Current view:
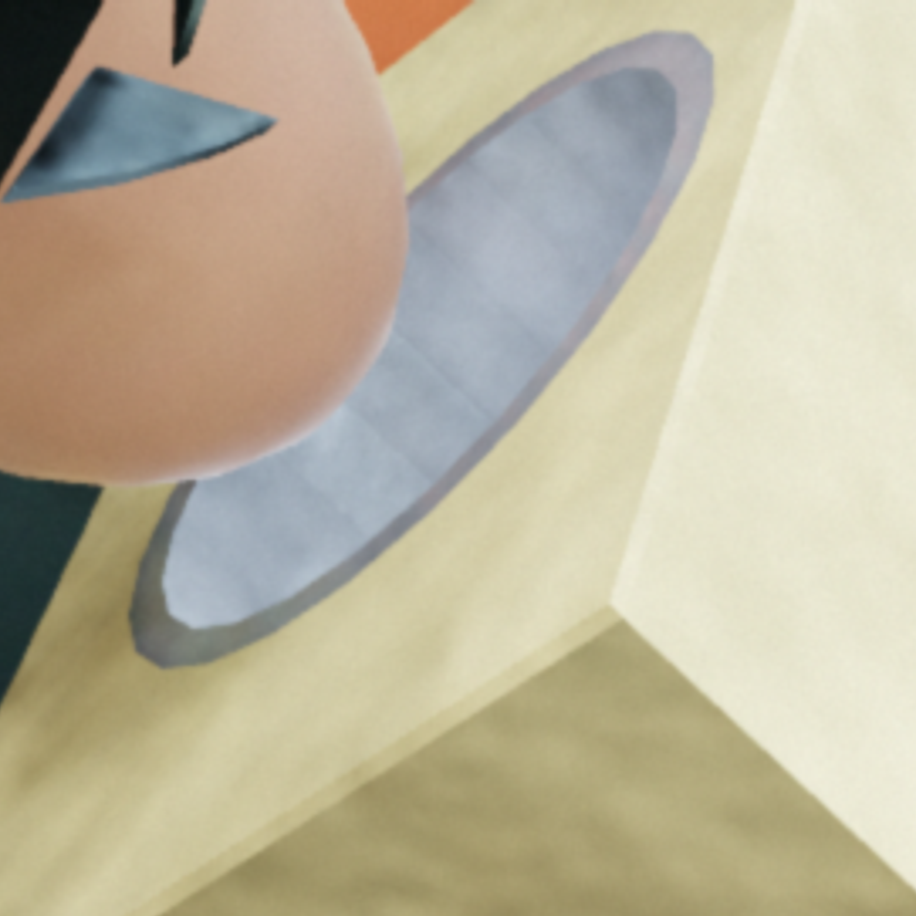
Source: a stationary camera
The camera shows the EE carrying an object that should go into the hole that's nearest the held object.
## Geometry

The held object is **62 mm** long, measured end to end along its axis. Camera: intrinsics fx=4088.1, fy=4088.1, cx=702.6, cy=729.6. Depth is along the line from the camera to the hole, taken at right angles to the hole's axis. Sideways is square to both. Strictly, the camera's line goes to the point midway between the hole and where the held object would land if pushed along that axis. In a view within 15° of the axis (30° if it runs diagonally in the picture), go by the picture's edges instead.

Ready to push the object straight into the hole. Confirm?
Not yet. Swing the object's back end 4 degrees toward the top of the picture and 2 degrees toward the viewer, pivoting on its leading end. Move the object 0.0043 m toward the top of the picture and 0.0068 m away from the viewer. Then slide it straight in.

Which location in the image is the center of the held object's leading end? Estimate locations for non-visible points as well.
[352, 386]

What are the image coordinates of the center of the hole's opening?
[414, 341]

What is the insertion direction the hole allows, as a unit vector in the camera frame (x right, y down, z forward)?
[0.68, 0.63, 0.38]

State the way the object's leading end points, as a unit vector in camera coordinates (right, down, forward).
[0.73, 0.59, 0.34]

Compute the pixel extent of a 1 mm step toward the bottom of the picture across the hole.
17.3

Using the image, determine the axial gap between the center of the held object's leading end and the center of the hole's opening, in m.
0.0028 m

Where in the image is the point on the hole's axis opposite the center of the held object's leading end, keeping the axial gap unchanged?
[380, 308]

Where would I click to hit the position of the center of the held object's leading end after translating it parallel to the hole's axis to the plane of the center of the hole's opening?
[388, 419]
